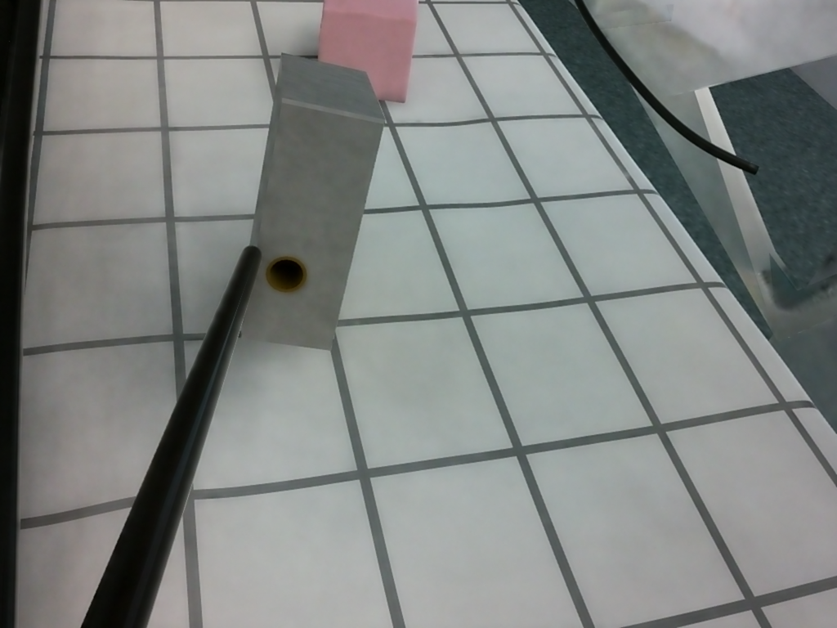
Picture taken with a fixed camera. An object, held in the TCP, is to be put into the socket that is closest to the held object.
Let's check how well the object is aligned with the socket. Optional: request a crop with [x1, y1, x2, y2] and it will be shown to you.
[190, 160, 350, 320]
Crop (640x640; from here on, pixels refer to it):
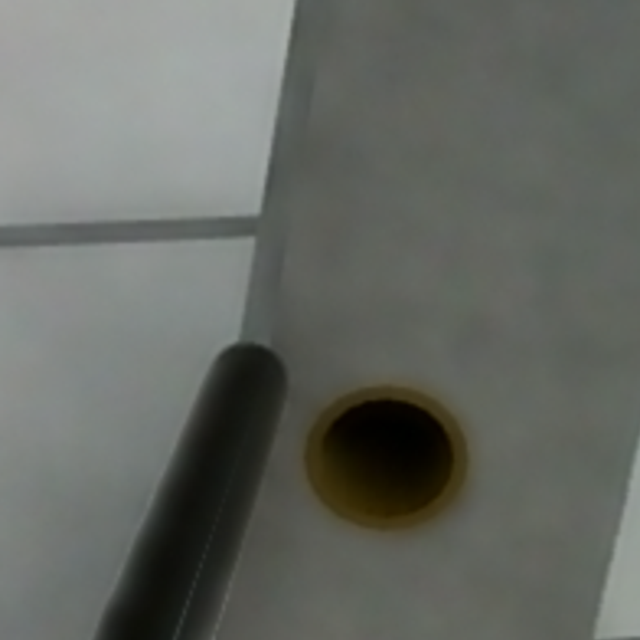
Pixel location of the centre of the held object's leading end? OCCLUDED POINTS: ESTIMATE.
(251, 372)
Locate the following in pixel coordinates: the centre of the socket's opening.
(386, 458)
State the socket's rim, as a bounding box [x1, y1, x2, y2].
[318, 398, 454, 518]
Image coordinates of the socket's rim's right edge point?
(454, 461)
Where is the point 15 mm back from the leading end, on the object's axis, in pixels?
(200, 512)
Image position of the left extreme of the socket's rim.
(318, 456)
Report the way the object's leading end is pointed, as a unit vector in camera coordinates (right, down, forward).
[-0.03, -0.48, 0.87]
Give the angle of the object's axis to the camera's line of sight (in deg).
26 degrees
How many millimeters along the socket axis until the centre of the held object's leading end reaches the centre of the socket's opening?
6 mm
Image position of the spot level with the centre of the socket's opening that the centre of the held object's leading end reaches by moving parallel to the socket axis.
(255, 322)
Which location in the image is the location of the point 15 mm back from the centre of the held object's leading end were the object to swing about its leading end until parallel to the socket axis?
(241, 517)
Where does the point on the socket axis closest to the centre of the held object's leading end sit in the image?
(387, 511)
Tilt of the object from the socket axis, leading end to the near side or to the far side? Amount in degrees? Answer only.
Far side, 1 degree
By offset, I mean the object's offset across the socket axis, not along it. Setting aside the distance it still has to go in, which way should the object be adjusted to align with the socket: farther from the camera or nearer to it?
Farther
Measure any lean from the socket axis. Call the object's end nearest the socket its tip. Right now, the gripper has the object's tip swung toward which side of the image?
Right
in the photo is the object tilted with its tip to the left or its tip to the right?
right
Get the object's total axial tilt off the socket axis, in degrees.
7 degrees
